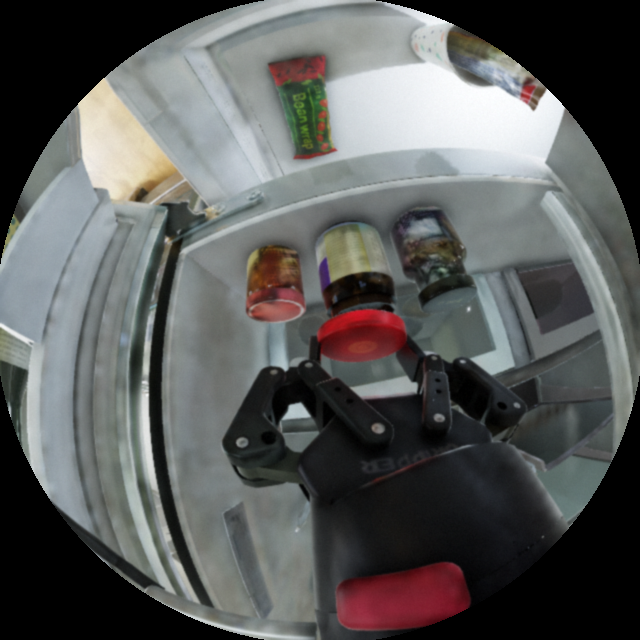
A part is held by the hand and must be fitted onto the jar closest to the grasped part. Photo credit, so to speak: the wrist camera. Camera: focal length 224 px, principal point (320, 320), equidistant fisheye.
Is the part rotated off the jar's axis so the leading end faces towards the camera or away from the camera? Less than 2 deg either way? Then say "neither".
away
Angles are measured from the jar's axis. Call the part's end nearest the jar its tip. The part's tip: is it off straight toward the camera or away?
Away, by 11°.
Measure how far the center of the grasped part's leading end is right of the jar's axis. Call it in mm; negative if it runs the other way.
-4.5
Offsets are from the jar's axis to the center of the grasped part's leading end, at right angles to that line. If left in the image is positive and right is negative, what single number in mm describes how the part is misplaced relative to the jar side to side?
+4.5 mm
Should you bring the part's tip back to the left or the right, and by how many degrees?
The left, 4°
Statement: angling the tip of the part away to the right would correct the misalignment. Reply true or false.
false
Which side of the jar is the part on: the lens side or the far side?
the lens side
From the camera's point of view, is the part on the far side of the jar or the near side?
The near side
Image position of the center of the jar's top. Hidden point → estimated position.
(363, 316)
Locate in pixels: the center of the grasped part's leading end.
(361, 333)
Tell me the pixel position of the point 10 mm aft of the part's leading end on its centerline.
(362, 346)
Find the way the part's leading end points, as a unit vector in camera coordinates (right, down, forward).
[-0.01, -0.86, 0.51]
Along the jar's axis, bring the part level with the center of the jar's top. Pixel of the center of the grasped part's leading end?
(355, 304)
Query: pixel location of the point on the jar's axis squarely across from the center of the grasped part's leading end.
(368, 341)
